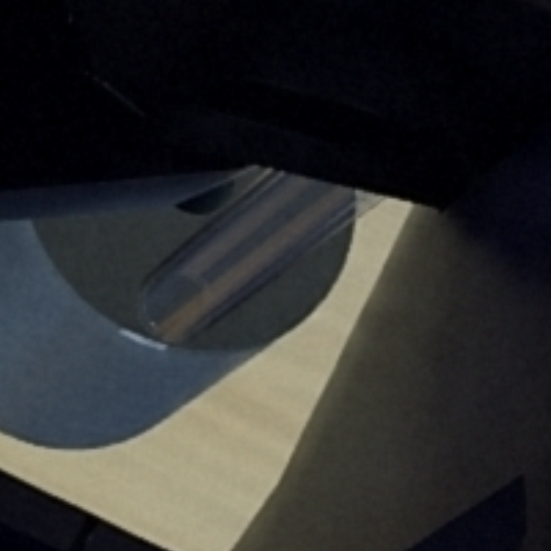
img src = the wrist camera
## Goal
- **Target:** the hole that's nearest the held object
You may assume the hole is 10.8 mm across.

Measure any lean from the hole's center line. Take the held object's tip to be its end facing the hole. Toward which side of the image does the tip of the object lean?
Right

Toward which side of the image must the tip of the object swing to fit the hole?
Left

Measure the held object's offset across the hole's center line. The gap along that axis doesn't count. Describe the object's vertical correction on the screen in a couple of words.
Move it up

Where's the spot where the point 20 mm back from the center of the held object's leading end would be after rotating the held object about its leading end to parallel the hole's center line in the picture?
[241, 249]

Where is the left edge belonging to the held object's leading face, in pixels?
[136, 297]

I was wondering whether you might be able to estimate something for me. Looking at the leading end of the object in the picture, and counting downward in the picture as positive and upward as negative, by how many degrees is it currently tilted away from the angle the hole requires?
-5°

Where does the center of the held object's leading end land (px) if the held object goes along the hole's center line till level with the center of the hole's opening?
[167, 309]

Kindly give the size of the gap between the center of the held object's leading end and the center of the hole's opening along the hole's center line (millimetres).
2.4 mm

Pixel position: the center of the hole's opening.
[195, 173]

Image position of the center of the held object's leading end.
[174, 303]

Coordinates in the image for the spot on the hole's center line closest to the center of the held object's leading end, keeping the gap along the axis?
[202, 167]

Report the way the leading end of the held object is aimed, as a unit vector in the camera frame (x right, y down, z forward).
[-0.44, 0.42, 0.79]

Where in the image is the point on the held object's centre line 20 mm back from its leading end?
[227, 261]

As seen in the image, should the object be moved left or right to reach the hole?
Right

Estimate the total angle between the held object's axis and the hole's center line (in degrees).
6 degrees
